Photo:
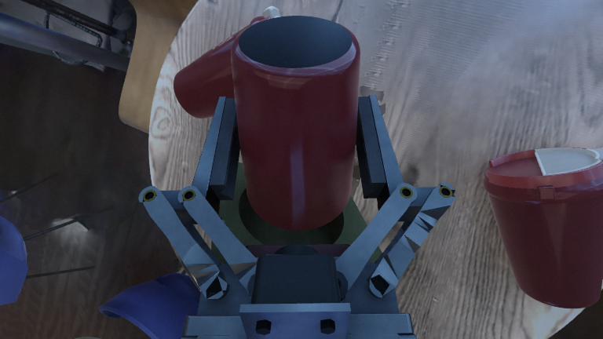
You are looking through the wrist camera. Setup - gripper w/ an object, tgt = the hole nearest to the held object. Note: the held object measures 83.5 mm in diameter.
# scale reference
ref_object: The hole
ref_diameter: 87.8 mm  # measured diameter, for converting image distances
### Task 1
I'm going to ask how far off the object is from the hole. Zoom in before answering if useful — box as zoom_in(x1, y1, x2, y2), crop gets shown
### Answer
zoom_in(80, 0, 400, 320)
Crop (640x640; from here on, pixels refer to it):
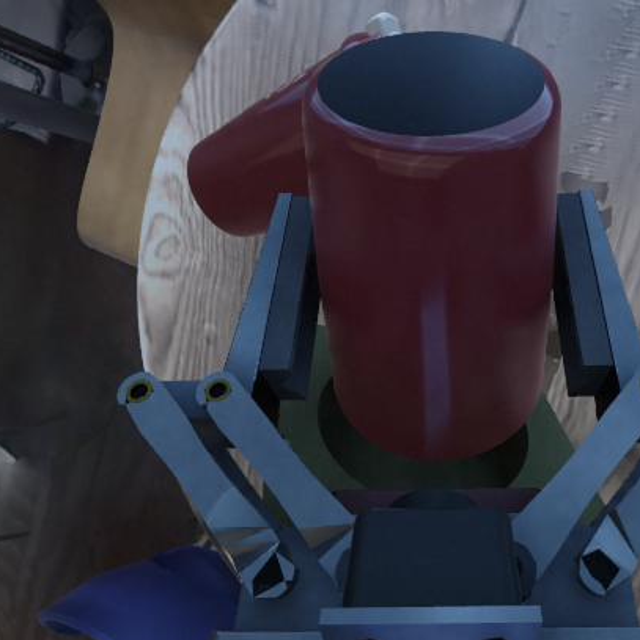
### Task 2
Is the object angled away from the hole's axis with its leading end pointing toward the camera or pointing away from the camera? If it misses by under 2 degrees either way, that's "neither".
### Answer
Away
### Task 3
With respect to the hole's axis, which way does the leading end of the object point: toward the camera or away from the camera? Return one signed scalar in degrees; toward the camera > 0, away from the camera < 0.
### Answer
-16
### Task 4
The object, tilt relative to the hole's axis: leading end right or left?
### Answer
Right
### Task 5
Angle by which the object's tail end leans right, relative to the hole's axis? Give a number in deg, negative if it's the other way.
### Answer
-10
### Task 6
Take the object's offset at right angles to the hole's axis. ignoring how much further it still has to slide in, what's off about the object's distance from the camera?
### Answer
it's too far
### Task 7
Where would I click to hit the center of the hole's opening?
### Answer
(426, 415)
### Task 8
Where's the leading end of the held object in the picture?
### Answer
(438, 364)
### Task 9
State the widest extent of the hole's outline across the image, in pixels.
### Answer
215 px
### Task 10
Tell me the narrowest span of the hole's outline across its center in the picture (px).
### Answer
154 px
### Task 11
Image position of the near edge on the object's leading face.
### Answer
(416, 459)
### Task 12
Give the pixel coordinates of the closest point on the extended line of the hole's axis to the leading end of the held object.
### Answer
(437, 377)
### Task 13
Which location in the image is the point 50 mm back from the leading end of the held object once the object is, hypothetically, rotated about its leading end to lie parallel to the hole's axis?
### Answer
(469, 256)
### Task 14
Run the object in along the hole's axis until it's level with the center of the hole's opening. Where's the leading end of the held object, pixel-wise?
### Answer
(427, 402)
